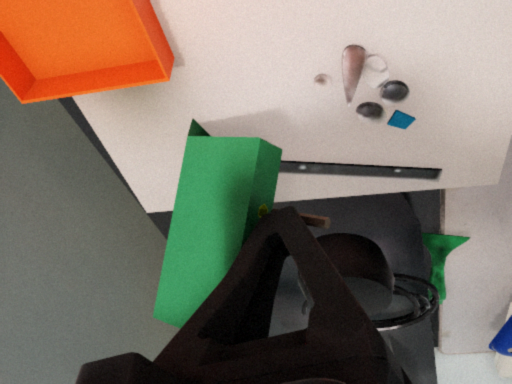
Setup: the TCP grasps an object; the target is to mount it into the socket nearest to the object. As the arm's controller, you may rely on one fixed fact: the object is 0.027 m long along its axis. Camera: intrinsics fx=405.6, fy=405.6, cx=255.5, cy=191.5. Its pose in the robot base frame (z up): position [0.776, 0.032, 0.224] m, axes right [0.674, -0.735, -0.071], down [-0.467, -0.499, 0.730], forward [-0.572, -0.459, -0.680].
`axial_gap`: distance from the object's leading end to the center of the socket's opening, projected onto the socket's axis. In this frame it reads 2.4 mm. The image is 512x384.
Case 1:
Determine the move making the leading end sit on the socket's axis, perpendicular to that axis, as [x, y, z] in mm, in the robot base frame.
[0.7, 3.5, 1.9]
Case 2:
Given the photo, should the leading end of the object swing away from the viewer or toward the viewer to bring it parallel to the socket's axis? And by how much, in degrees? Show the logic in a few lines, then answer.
Leading end at [273, 213]
20 mm back along its center line: [312, 220]
If it were straight, that would be at [316, 220]
The difference has a component of 3.0 px toward the viewer
At about 1.18 px/mm, that's 3.0 / 1.18 = 2.5 mm
Its tail end leans asin(2.5 / 20) = 7° that way, so its leading end points away from the viewer
Final answer: 7° toward
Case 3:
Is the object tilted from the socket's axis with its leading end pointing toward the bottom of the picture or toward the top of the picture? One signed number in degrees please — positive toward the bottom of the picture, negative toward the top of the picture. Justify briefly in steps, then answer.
Leading end at [273, 213]
20 mm back along its center line: [312, 220]
If it were straight, that would be at [316, 220]
The difference has a component of 1.0 px toward the bottom of the picture
At about 2.59 px/mm, that's 1.0 / 2.59 = 0.4 mm
Its tail end leans asin(0.4 / 20) = 1° that way, so its leading end points toward the top of the picture
Final answer: -1
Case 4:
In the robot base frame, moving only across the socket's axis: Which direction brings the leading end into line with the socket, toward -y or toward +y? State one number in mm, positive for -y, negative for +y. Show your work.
Move toward the bottom of the picture ≈ -0.2 mm, along [-0.53, -0.36, 0.76]
Move away from the viewer ≈ -4.0 mm, along [-0.14, -0.85, -0.51]
y: -0.2 × -0.36 + -4.0 × -0.85 = 3.5 mm
Final answer: -3.5
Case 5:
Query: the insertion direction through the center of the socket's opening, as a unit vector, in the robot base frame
[-0.83, 0.38, -0.40]
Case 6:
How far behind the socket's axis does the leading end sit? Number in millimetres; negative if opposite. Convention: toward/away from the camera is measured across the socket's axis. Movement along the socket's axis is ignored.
+4.0
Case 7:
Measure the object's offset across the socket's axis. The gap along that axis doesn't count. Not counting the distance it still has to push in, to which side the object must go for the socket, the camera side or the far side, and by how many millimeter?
To the camera side, 4.0 mm.
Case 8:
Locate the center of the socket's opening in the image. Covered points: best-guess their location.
[263, 211]
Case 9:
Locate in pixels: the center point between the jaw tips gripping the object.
[281, 217]
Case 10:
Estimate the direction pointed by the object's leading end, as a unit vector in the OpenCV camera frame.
[-0.73, -0.10, 0.68]
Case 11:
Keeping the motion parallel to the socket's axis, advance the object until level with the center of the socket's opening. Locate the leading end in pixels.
[268, 213]
